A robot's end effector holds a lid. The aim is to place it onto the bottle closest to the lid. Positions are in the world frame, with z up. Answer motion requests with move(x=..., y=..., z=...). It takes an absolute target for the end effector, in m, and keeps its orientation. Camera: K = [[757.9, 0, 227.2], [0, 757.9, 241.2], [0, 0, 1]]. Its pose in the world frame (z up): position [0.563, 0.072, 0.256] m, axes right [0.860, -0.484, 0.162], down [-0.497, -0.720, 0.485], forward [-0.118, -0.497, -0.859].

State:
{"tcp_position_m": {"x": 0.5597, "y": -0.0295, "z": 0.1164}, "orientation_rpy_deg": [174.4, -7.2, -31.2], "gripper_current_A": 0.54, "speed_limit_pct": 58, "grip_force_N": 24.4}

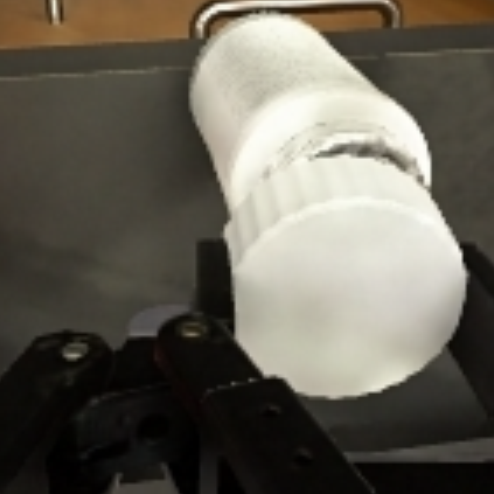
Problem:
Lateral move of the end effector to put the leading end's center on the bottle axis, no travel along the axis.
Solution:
move(x=0.5682, y=-0.0294, z=0.1164)
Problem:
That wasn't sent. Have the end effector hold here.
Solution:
move(x=0.5597, y=-0.0295, z=0.1164)
